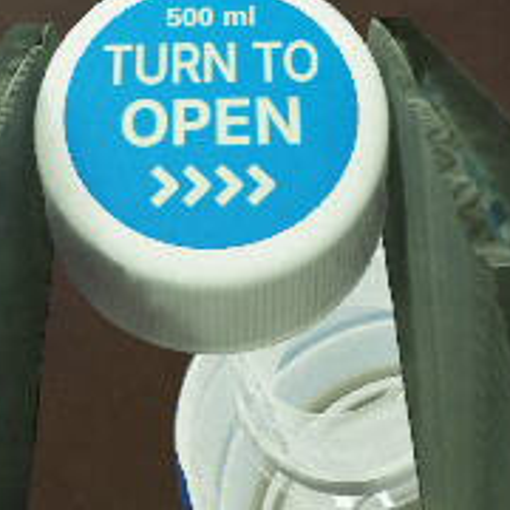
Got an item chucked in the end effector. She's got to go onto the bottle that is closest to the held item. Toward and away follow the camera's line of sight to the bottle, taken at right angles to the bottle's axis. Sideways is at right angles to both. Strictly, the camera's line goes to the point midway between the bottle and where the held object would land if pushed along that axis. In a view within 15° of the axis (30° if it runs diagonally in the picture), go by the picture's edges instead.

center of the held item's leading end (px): (215, 186)
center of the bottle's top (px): (327, 319)
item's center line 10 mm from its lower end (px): (212, 135)
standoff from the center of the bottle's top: 51 mm
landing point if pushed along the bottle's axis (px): (308, 370)

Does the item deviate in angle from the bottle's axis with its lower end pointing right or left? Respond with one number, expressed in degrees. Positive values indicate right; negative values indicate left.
-10

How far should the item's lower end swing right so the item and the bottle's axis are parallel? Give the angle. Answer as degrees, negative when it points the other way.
10

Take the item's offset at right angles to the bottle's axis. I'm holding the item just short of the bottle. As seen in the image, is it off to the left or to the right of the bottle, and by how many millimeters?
To the left, 5 mm

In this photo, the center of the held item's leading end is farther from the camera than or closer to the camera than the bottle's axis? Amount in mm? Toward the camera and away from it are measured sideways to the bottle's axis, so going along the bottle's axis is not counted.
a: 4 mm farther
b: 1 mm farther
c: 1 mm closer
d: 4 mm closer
d

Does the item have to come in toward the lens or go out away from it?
out
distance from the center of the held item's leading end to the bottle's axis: 6 mm
